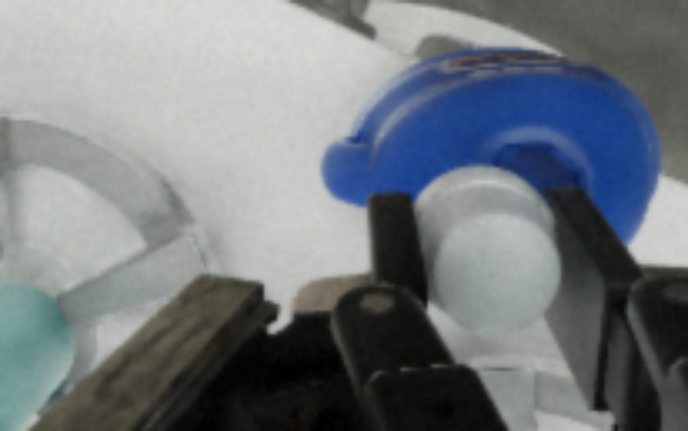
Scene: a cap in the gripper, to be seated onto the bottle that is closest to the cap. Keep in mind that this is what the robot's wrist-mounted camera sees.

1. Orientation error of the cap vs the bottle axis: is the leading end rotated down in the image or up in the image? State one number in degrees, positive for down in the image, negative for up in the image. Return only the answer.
-4
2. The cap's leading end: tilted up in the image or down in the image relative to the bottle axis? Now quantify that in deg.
up, 4°
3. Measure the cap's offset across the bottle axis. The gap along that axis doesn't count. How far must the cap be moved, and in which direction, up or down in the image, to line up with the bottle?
5.7 mm up
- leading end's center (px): (476, 236)
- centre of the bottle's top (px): (534, 197)
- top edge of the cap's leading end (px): (479, 164)
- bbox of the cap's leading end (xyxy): [403, 164, 549, 305]
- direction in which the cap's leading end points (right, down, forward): [0.06, -0.26, 0.96]
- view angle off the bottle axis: 10°
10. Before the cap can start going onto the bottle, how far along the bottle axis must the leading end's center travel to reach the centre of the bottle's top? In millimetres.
Hard to tell from nearly end-on: roughly 5 to 24 mm. A look from the side would help.
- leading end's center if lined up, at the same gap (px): (540, 205)
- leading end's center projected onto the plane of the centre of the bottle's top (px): (473, 227)
